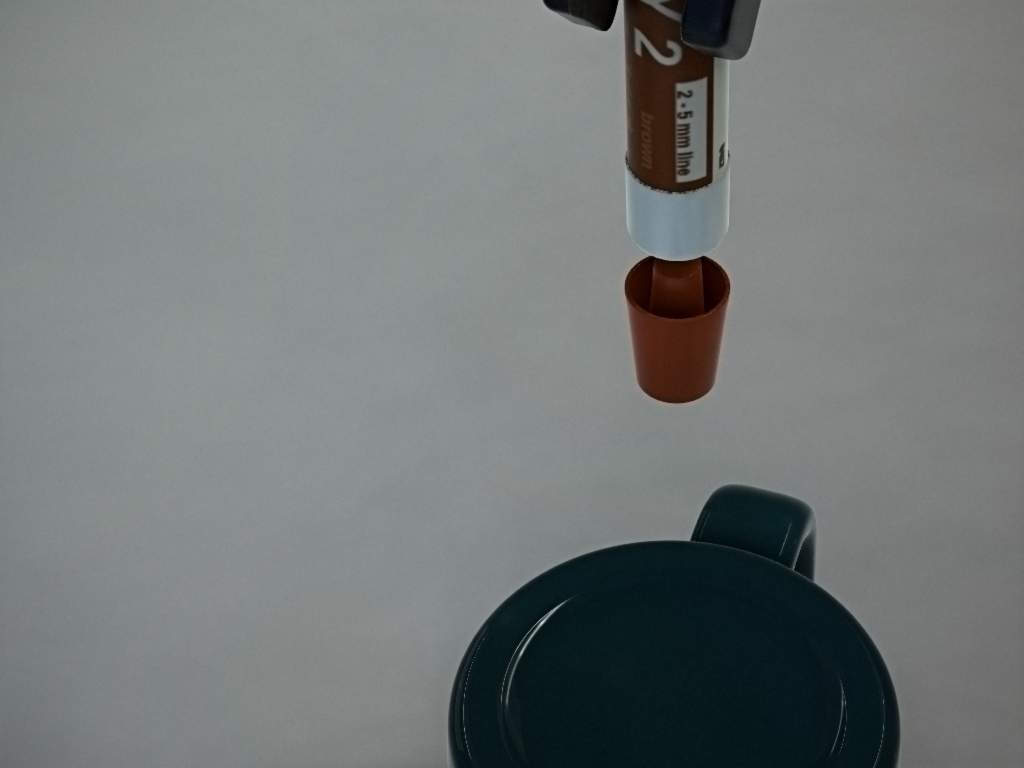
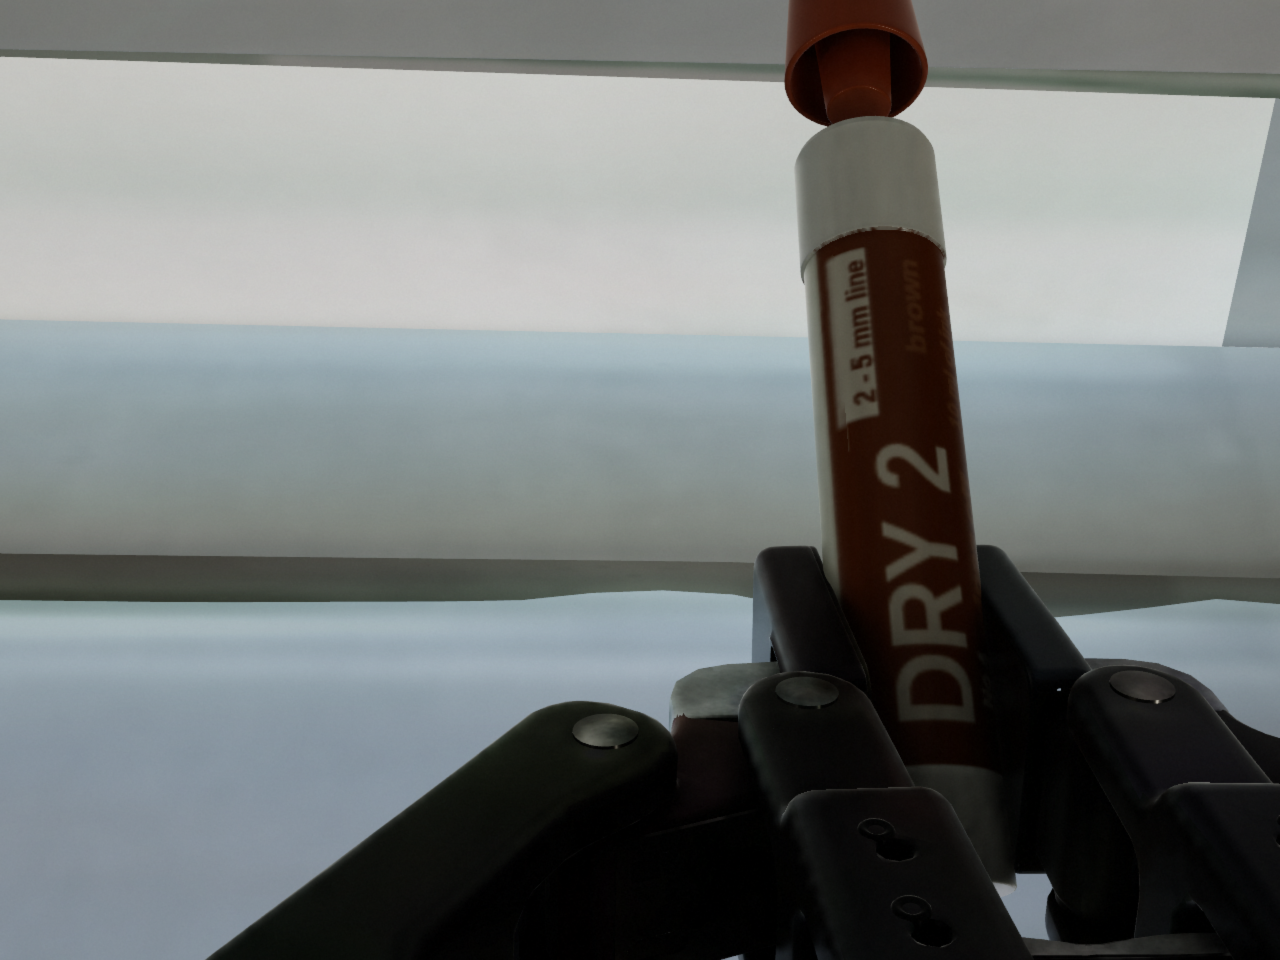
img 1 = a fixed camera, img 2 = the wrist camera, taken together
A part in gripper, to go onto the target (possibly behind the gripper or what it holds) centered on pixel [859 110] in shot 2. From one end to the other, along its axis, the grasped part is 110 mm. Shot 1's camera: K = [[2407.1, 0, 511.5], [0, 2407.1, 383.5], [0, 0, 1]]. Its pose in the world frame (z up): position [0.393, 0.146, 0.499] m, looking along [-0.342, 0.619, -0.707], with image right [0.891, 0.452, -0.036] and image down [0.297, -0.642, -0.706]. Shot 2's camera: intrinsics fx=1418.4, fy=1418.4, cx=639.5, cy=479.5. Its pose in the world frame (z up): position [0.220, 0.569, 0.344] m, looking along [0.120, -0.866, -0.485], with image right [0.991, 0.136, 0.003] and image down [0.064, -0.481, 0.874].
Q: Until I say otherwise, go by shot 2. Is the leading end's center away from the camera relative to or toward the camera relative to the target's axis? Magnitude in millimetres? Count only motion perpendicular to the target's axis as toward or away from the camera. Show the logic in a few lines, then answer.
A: Shot 2: leading end at (863,158), target at (859,110)
Shot 1: leading end at (677,226), target at (677,262)
Let g be the gap along the axis, d the offset away from shot 2's camera, and s the offset to the right in shot 2
s ≈ -0.1 mm
In shot 2 it looks 5.9 mm out along the axis: 0.73 g + 0.68 d = 5.9
In shot 1 it looks 6.2 mm out along the axis: 0.74 g - 0.67 d - 0.04 s = 6.2
Solving: g = 8.2 mm, d = -0.2 mm
=> 0.2 mm toward

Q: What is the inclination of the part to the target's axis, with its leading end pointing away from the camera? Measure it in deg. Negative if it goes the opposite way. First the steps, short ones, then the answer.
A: Leading end at (863,158)
50 mm back along its center line: (898,518)
If it were straight, that would be at (899,505)
The difference has a component of 14.5 px away from the camera
At about 4.11 px/mm, that's 14.5 / 4.11 = 3.5 mm
Its back end leans asin(3.5 / 50) = 4° that way, so its leading end points toward the camera
=> -4

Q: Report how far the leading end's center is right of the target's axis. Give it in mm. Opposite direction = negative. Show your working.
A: Leading end at (863,158), target at (859,110)
Gap along the axis ≈ 8.2 mm
Pushed straight on, it lands at (858,110)
Its miss has a component of 0.9 px left
Scale that way ≈ 7.82 px/mm
Offset = 0.9 / 7.82 = 0.1 mm
=> -0.1
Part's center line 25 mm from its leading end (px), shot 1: (678,120)
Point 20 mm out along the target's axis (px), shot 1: (679,175)
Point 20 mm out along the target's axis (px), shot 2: (871,231)
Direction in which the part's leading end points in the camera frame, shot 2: [-0.01, -0.91, 0.42]
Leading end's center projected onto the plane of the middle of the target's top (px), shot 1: (677,261)

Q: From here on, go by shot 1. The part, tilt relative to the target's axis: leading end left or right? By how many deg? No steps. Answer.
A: 1° right
